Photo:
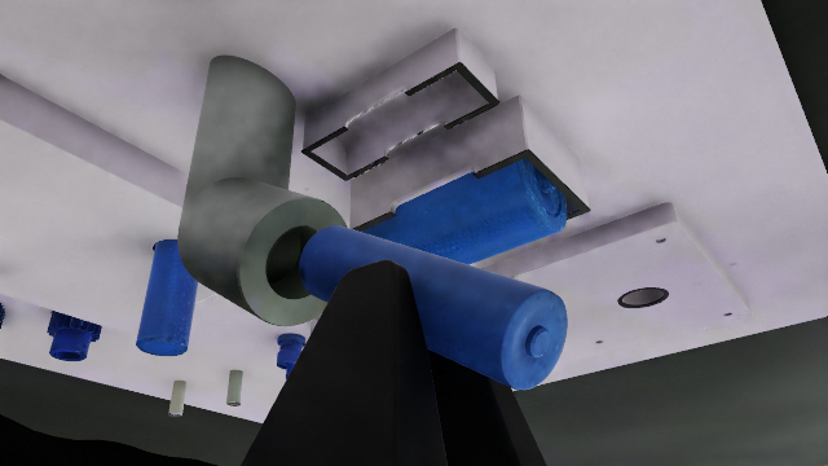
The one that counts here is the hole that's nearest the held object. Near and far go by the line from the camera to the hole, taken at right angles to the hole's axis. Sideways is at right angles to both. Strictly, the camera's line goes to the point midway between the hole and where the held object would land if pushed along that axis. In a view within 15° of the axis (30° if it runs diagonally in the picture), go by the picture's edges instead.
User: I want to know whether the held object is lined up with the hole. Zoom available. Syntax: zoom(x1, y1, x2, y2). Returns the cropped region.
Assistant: zoom(140, 56, 550, 466)
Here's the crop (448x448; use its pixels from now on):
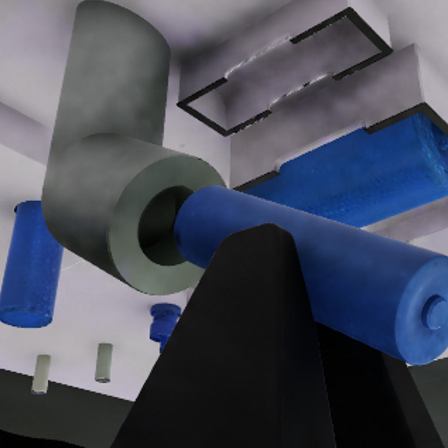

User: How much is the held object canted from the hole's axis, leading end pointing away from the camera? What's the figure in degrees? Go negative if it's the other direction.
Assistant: 1

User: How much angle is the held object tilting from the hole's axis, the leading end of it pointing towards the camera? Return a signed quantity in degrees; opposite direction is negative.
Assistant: -1

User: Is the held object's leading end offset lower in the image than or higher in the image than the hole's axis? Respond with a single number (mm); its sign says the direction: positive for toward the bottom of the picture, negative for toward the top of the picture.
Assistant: -2.6

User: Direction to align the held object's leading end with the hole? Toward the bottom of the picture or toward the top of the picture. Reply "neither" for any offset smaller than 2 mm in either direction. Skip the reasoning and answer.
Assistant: Down

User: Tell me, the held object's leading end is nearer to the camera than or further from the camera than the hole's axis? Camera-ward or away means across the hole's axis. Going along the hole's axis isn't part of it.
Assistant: Nearer

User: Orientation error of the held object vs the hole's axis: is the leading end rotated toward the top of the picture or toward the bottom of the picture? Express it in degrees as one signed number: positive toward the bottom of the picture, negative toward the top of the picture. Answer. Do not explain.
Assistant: 1

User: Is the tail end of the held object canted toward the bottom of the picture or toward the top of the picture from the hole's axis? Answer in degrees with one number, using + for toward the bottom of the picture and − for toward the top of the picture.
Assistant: -1
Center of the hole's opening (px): (175, 226)
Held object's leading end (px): (207, 224)
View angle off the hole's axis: 36°
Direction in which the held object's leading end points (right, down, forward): [-0.66, -0.18, 0.73]
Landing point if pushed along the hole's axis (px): (172, 210)
